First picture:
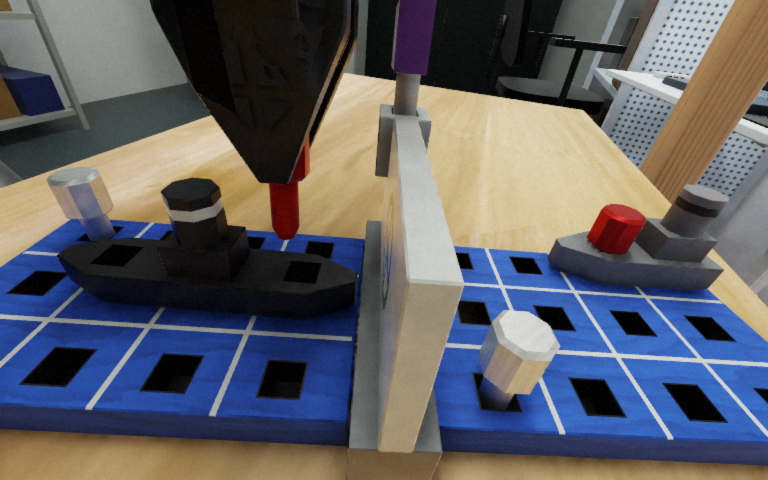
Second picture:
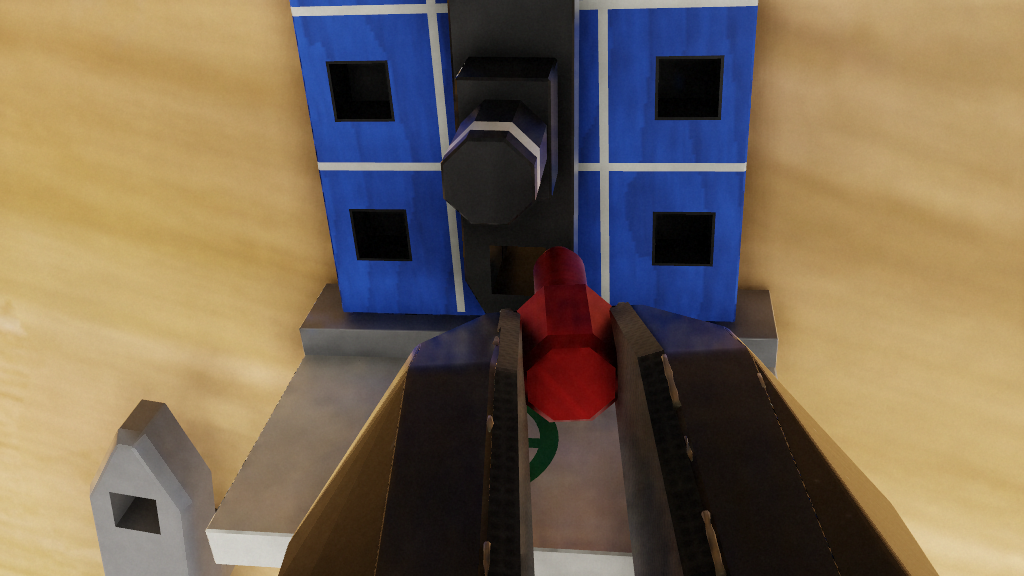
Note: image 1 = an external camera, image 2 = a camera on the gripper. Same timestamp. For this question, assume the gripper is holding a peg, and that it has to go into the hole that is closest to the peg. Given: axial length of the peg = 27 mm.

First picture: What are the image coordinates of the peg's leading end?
x=286, y=236
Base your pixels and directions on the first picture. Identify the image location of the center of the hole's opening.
x=302, y=271
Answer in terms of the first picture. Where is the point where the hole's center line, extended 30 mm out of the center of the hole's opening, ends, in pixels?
x=295, y=151
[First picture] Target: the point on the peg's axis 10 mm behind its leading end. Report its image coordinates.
x=284, y=198
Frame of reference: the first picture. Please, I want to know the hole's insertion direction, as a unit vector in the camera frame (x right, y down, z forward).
[-0.09, 0.81, 0.57]
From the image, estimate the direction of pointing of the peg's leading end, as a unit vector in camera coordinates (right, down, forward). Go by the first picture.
[-0.08, 0.89, 0.45]
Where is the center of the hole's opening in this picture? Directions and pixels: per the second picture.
x=518, y=271
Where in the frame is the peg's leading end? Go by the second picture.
x=557, y=259
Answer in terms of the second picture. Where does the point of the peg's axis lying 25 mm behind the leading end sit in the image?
x=570, y=373
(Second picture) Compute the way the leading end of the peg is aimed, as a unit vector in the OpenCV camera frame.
[-0.01, -0.50, 0.87]
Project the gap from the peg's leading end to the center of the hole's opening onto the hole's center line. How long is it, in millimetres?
5.6 mm
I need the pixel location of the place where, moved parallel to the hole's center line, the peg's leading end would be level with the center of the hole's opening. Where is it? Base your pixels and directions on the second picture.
x=561, y=239
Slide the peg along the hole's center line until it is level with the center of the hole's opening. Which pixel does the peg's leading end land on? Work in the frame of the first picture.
x=288, y=254
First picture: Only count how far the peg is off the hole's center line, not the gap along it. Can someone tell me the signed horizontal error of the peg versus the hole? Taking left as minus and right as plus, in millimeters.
-3.2 mm
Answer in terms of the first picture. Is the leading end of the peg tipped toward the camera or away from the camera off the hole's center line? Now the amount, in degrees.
Toward, 8 deg
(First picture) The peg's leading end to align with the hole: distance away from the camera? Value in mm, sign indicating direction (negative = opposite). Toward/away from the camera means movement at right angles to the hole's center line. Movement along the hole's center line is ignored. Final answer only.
-7.2
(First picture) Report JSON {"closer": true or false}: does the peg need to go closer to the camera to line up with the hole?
{"closer": true}
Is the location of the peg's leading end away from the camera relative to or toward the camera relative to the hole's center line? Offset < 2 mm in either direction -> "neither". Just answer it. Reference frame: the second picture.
Toward
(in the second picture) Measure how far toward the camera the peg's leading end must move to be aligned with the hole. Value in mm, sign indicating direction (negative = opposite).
-6.3
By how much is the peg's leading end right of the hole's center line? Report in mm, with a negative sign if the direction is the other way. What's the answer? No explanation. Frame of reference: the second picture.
+4.7
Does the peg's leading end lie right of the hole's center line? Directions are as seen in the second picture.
Yes
